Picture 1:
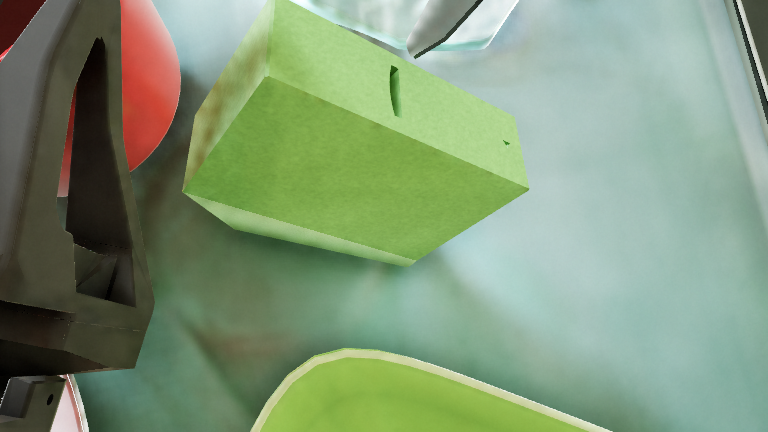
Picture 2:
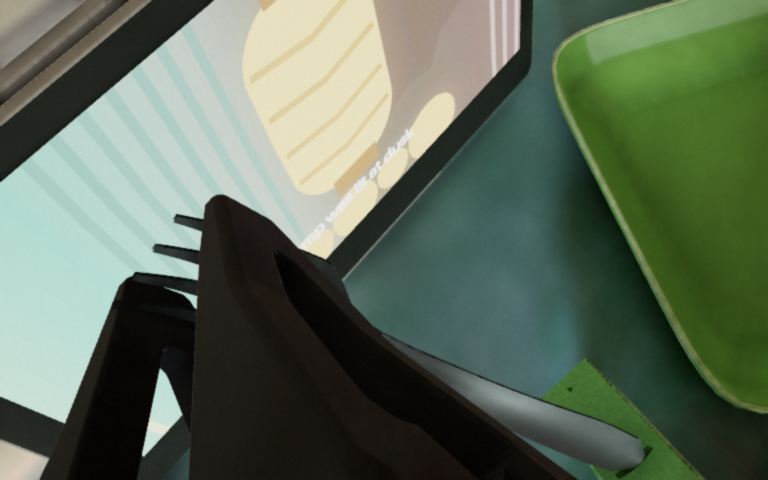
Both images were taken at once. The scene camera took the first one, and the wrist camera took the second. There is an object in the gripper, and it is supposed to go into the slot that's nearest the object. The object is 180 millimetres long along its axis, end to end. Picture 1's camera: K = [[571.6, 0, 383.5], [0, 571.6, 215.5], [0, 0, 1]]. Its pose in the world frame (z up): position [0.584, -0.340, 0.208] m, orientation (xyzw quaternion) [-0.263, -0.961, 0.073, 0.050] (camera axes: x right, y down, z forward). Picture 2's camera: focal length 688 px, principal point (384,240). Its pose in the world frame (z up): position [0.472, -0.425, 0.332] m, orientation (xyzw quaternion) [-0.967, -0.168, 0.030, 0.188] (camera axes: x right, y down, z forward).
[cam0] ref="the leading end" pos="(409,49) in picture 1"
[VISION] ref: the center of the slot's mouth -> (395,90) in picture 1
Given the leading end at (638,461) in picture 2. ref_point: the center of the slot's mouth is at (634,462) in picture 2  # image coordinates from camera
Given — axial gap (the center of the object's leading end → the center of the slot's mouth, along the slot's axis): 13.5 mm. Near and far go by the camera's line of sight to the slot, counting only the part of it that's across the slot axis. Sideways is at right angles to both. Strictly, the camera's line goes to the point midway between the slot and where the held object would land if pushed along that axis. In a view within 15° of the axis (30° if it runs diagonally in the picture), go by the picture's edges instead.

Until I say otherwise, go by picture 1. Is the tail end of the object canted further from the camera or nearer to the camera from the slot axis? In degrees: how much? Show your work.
If it were straight, the object would be seen about 59° from end-on
It's seen about 68° from end-on
Its tail end leans 68 - 59 = 9° further from the camera, so its leading end points nearer to the camera
Answer: Further, 9°
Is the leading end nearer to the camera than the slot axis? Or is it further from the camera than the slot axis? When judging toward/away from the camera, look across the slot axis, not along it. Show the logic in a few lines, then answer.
Picture 1: leading end at (409,49), slot at (395,90)
Picture 2: leading end at (638,461), slot at (634,462)
Let g be the gap along the axis, d the offset away from picture 1's camera, and s the offset to the right in picture 1
s ≈ -4.0 mm
In picture 1 it looks 8.1 mm out along the axis: 0.83 g + 0.56 d + 0.01 s = 8.1
In picture 2 it looks -1.1 mm across the axis (down is positive): 0.73 d - 0.68 s = -1.1
Solving: g = 13.3 mm, d = -5.2 mm
Answer: Nearer
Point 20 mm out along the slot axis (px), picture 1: (451,33)
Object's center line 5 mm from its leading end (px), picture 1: (425,31)
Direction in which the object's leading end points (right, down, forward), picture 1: [-0.60, 0.55, 0.58]
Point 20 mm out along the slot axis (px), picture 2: (613,445)
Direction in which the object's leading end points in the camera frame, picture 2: [0.70, 0.40, 0.59]
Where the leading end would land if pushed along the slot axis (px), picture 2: (652,472)
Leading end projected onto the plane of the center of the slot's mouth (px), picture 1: (373,87)
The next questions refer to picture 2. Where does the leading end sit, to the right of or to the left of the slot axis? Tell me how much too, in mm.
Right, 5.1 mm
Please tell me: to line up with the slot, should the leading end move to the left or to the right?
Left
